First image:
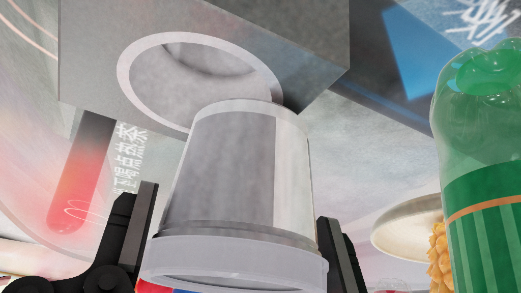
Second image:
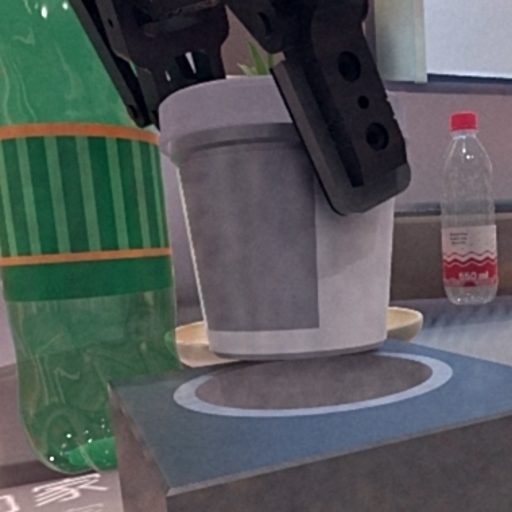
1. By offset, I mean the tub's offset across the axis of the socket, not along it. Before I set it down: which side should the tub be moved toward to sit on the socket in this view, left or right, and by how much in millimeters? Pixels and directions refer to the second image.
Right, 3.7 millimeters
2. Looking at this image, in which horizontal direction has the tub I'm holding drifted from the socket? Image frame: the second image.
To the left.
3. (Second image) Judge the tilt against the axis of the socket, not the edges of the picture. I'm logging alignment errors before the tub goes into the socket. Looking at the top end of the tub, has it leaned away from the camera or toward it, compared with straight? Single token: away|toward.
away
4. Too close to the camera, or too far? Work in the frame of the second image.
Too far.
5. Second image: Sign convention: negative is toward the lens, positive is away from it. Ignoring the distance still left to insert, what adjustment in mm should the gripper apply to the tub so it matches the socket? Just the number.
-27.1
